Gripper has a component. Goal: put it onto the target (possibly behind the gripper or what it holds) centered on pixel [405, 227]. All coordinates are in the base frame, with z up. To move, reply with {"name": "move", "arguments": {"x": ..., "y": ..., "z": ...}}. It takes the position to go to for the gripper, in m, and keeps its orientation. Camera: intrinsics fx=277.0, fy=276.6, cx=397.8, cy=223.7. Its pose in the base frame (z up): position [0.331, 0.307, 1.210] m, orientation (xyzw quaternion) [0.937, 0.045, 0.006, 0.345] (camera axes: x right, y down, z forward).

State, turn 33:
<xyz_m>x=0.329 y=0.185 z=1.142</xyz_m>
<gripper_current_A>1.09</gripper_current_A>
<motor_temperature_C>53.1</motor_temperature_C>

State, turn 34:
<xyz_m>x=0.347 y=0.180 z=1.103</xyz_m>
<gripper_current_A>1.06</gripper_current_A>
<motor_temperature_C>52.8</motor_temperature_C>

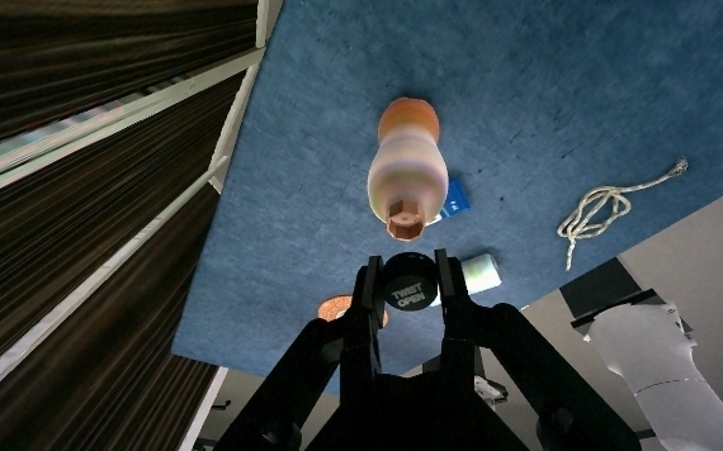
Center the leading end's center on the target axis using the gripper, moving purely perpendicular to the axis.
{"name": "move", "arguments": {"x": 0.344, "y": 0.185, "z": 1.103}}
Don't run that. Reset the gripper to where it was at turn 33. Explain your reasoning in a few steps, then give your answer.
Now at x=0.347 y=0.180 z=1.103
Move by x=-0.018 y=0.005 z=0.039
x: 0.347 - 0.018 = 0.329
y: 0.180 + 0.005 = 0.185
z: 1.103 + 0.039 = 1.142
Answer: {"name": "move", "arguments": {"x": 0.329, "y": 0.185, "z": 1.142}}
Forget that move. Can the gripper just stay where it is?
{"name": "move", "arguments": {"x": 0.347, "y": 0.180, "z": 1.103}}
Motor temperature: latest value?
52.8 C
